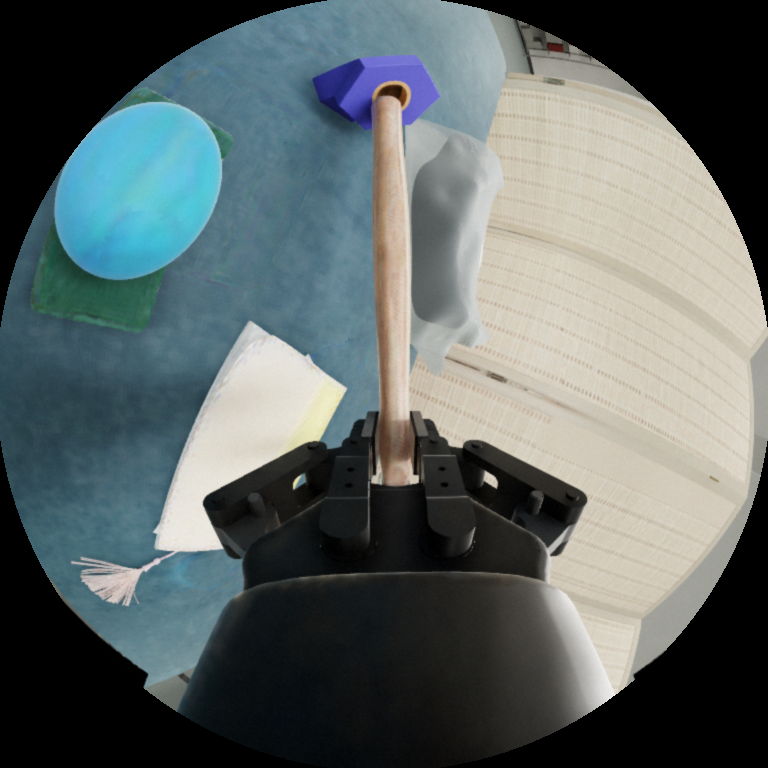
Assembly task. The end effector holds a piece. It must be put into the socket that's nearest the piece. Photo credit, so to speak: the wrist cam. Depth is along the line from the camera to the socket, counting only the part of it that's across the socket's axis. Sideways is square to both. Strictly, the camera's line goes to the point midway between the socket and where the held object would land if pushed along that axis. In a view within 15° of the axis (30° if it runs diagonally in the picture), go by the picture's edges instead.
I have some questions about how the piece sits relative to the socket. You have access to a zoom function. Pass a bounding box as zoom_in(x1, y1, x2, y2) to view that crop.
zoom_in(340, 60, 500, 220)
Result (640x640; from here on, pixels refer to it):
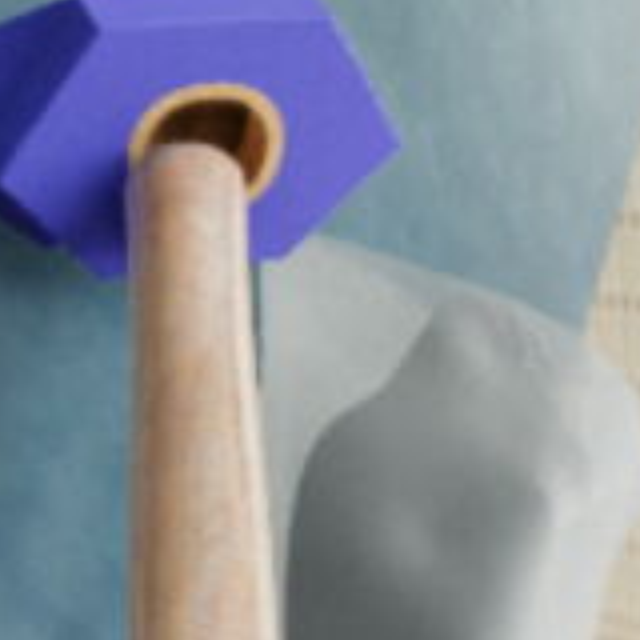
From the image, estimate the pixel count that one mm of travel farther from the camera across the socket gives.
3.8
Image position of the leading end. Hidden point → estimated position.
(185, 189)
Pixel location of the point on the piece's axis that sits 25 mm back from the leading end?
(188, 269)
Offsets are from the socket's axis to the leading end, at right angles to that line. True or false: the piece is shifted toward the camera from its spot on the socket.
False
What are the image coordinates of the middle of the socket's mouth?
(206, 154)
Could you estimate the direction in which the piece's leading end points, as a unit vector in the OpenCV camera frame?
[-0.02, -0.99, -0.14]
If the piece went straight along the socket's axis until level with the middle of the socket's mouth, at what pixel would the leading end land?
(181, 183)
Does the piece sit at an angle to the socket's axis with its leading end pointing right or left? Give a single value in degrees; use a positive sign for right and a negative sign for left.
14
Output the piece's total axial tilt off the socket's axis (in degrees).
14
